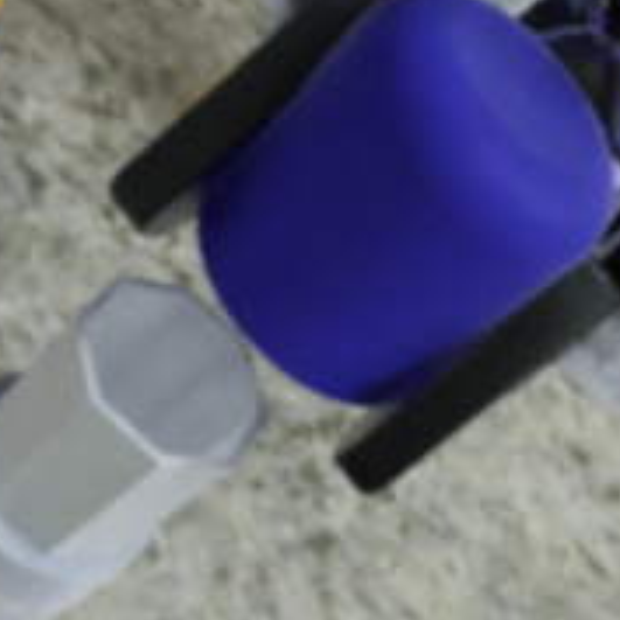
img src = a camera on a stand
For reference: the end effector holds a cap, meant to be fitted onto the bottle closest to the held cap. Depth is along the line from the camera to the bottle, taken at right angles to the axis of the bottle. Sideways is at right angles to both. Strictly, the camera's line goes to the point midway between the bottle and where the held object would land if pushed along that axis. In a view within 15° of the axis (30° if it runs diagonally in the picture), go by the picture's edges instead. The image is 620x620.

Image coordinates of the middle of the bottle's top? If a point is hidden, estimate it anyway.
(175, 369)

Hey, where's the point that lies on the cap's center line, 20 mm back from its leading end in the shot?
(424, 183)

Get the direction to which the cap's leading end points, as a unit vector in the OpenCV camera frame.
[-0.59, 0.45, 0.67]

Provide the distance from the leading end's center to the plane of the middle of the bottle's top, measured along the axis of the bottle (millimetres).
21

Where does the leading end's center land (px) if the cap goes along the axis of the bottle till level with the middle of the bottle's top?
(221, 361)

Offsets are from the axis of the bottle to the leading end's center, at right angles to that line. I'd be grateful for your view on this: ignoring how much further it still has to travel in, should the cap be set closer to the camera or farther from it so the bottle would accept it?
closer

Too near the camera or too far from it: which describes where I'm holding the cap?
Too far from it.

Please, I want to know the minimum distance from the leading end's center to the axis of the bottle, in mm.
9
